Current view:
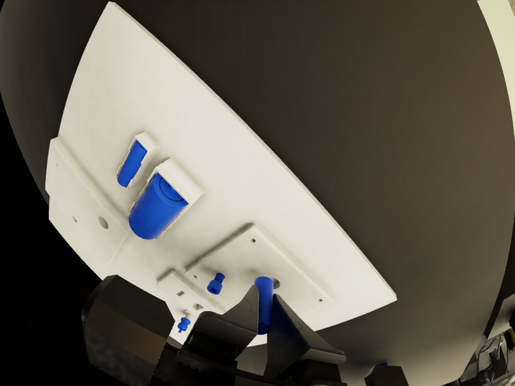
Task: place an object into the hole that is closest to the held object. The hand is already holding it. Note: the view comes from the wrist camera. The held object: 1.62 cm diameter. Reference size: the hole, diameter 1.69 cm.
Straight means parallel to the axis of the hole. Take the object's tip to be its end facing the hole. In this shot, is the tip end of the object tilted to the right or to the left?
It's tilted to the left.
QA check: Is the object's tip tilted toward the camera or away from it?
The tip is tilted 8° away from the camera.
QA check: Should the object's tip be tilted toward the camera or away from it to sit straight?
The tip should be tilted 8° toward the camera.
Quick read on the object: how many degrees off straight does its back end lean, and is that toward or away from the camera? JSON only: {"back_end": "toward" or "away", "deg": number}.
{"back_end": "toward", "deg": 8}
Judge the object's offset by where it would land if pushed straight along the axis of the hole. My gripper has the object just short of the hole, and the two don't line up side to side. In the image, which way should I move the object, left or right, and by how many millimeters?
Right, 6.0 mm
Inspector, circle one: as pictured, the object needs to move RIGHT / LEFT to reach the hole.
Right
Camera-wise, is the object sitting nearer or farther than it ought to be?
nearer
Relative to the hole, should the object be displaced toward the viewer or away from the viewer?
Away from the viewer
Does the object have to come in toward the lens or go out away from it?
out
